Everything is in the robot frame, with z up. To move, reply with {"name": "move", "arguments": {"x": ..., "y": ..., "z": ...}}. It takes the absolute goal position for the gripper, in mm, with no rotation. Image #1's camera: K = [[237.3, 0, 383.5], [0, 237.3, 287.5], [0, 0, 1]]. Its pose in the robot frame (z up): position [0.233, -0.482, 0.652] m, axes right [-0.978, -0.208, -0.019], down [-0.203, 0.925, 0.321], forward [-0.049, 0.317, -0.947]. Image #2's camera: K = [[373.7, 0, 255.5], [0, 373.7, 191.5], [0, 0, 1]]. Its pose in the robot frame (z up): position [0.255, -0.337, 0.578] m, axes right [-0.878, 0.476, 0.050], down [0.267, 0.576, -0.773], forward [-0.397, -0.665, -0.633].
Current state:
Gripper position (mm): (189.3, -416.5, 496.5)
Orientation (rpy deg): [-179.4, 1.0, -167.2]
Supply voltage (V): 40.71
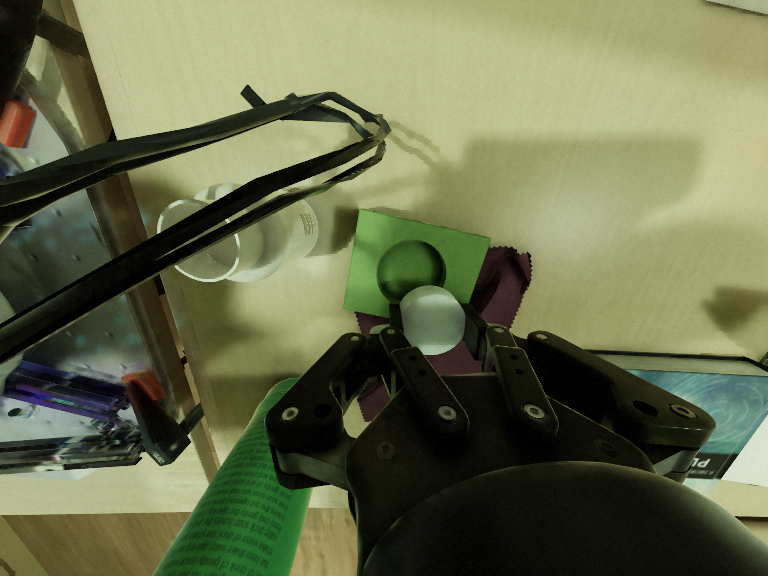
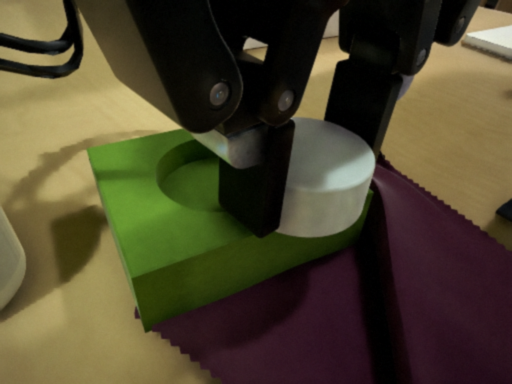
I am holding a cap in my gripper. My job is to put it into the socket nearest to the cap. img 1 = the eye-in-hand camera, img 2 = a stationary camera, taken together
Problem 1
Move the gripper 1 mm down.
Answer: {"name": "move", "arguments": {"x": 189.3, "y": -416.5, "z": 495.5}}
